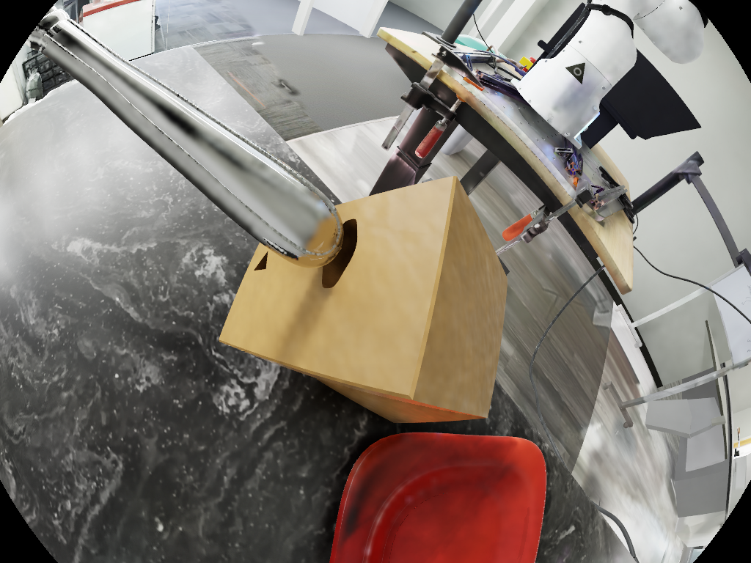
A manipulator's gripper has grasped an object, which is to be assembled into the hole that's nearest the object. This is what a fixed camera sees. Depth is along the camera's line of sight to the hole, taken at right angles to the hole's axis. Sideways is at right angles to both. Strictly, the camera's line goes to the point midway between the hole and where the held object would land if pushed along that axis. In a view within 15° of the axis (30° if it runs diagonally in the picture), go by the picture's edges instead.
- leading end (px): [337, 249]
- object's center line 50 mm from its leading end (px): [187, 135]
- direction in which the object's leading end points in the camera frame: [0.66, 0.50, 0.57]
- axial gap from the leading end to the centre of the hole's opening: 0.8 mm
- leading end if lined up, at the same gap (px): [337, 250]
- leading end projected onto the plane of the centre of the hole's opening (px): [339, 251]
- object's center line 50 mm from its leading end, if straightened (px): [187, 127]
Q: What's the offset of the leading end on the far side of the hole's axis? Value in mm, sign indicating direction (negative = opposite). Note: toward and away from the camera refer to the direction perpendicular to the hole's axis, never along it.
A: 0.1
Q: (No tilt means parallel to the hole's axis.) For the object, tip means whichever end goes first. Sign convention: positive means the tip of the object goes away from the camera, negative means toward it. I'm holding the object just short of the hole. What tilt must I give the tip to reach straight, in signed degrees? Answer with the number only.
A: 9
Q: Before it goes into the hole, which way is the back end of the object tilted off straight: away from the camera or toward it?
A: The back end is tilted 9° away from the camera.
